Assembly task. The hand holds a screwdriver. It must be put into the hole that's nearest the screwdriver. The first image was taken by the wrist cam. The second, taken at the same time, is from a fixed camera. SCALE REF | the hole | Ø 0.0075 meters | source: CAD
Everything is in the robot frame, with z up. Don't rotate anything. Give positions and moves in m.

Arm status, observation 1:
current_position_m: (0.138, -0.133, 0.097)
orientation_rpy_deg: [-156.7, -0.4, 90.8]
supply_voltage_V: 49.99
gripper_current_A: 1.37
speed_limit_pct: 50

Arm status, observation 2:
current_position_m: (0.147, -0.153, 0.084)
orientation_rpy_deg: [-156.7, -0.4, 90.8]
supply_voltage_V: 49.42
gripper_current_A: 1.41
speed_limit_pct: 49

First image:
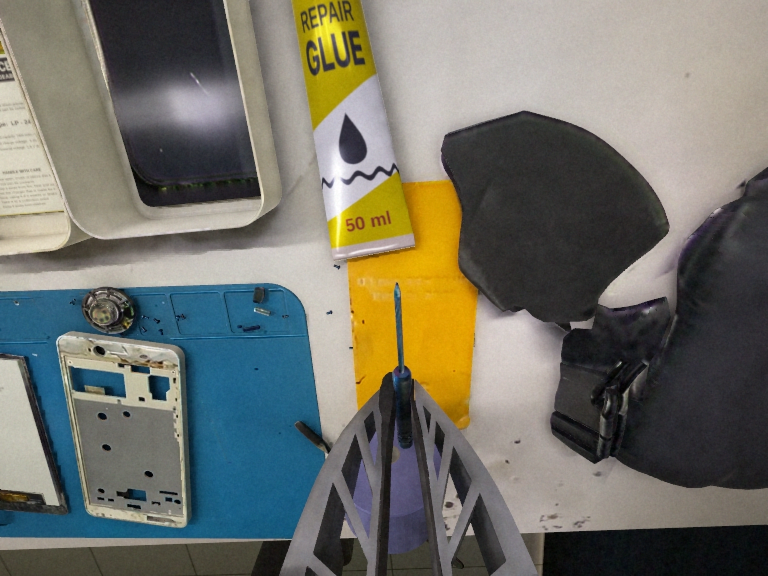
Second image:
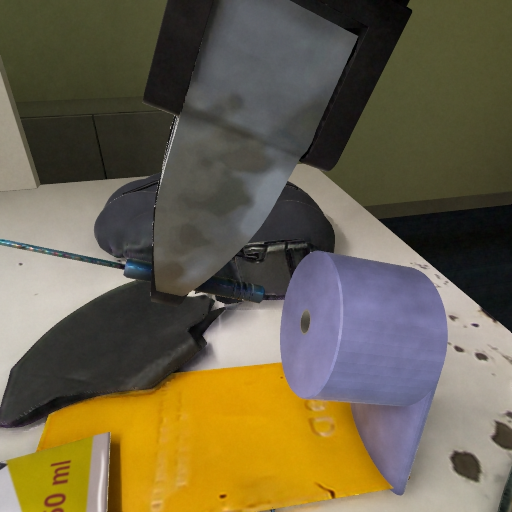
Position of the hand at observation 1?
(0.138, -0.133, 0.097)
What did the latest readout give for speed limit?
49%
